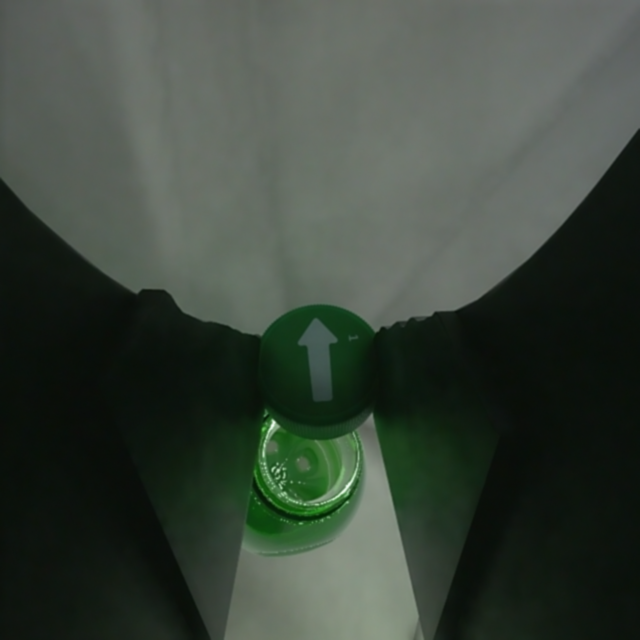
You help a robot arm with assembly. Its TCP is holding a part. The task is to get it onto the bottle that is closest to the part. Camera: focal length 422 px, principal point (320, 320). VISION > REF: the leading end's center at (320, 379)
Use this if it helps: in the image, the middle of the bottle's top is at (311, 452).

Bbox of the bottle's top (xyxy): [259, 401, 362, 509]
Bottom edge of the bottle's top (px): (311, 510)
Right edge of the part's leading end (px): (380, 378)
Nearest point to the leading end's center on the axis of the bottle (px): (313, 451)
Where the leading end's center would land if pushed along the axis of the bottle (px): (317, 383)
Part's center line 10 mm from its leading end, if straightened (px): (326, 368)
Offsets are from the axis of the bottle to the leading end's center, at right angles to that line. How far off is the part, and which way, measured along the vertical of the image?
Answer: 17.0 mm toward the top
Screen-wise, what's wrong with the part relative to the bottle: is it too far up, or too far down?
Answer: It's too far up on the screen.
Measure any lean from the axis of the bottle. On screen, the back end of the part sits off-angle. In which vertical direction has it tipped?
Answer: Up
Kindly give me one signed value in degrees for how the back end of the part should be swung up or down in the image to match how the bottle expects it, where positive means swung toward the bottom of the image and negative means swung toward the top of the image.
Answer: +6°
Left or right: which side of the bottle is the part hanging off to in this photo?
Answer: right
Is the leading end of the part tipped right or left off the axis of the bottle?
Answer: Right
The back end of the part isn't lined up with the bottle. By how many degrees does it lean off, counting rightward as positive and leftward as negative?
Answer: -9°
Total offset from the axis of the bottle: 17.1 mm
